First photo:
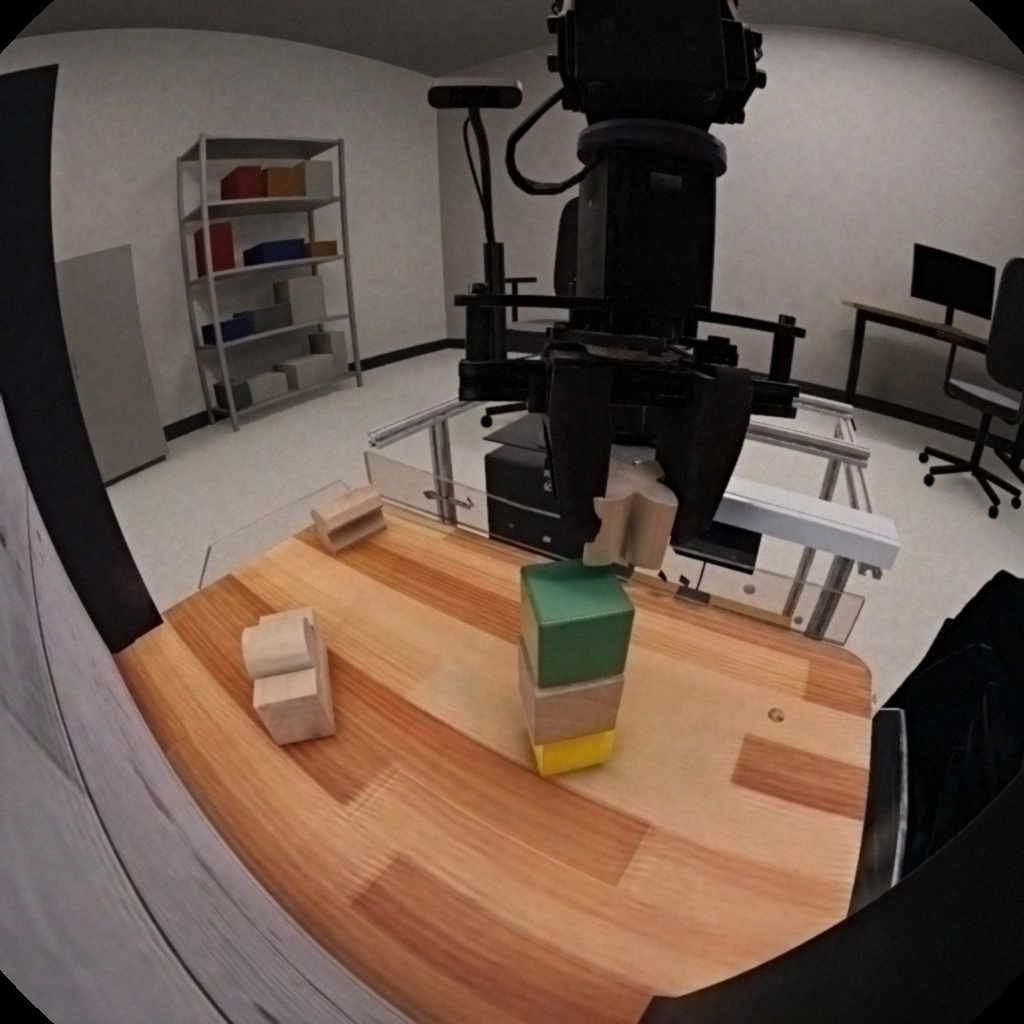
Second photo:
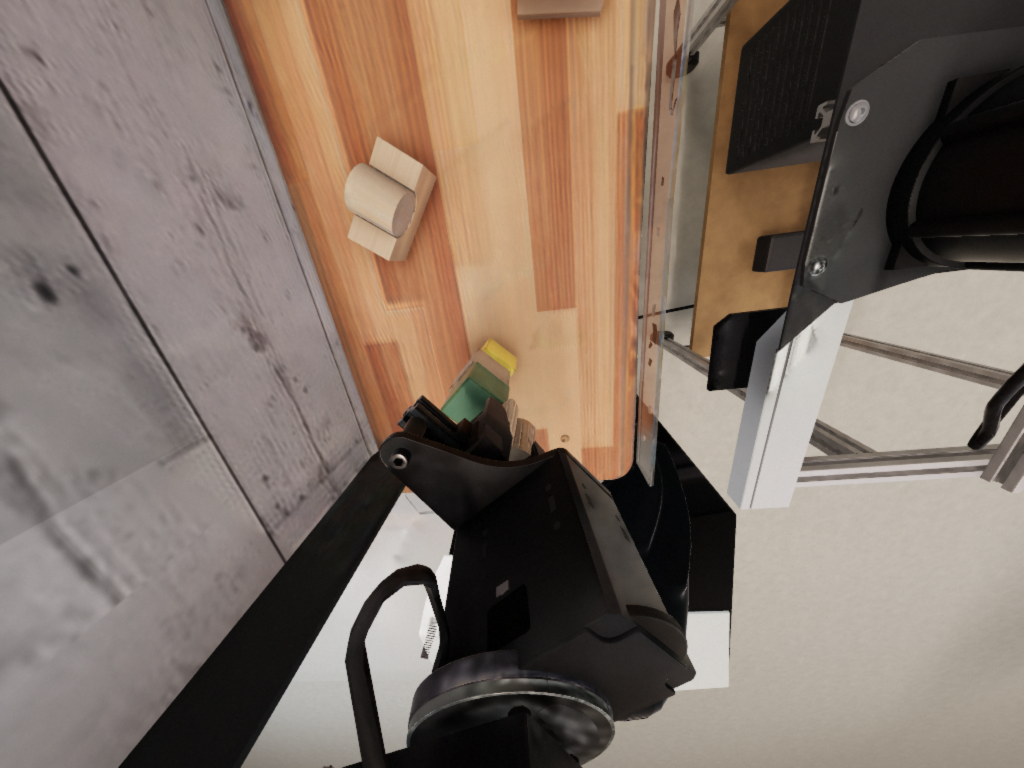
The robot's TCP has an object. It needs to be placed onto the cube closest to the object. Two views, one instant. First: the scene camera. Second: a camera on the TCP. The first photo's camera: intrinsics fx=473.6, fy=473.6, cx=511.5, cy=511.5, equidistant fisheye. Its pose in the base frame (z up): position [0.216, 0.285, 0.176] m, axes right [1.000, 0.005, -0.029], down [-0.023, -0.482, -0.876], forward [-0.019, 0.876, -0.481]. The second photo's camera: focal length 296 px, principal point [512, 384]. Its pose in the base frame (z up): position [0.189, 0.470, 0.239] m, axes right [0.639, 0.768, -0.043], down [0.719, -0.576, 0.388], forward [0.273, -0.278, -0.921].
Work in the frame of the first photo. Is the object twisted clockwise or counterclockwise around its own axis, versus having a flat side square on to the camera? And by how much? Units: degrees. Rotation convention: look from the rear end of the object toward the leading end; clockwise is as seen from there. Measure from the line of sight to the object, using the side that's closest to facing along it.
11° counterclockwise

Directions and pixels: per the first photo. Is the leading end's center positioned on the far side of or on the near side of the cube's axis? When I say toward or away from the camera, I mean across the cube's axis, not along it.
Far side

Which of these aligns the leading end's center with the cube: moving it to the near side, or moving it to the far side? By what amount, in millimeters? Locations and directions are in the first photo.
15 mm to the near side

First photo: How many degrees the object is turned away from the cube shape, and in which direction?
16° clockwise

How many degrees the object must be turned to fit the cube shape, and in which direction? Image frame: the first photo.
16° counterclockwise

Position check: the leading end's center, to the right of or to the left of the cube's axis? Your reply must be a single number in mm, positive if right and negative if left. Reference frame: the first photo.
13

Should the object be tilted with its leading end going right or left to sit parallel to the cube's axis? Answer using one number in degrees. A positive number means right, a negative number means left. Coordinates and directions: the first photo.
4

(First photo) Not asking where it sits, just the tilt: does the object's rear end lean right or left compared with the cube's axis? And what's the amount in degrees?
4° right

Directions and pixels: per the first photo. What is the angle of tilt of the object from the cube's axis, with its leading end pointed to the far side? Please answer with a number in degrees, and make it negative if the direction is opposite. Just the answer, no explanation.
7

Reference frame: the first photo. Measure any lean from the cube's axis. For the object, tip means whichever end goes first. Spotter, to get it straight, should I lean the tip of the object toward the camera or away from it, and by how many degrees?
Toward the camera, 7°
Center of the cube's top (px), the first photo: [575, 585]
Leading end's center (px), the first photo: [620, 543]
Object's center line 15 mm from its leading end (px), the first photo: [628, 504]
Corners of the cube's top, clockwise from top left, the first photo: [519, 564], [604, 553], [637, 608], [539, 625]
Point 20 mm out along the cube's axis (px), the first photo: [578, 528]
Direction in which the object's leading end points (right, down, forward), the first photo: [-0.01, 0.81, 0.59]
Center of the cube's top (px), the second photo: [473, 409]
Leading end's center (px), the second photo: [506, 421]
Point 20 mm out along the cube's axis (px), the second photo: [467, 427]
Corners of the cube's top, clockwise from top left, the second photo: [468, 376], [508, 407], [477, 439], [438, 411]
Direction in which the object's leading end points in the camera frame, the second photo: [0.11, -0.49, 0.87]
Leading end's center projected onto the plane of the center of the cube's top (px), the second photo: [507, 416]
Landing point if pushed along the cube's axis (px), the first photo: [619, 560]
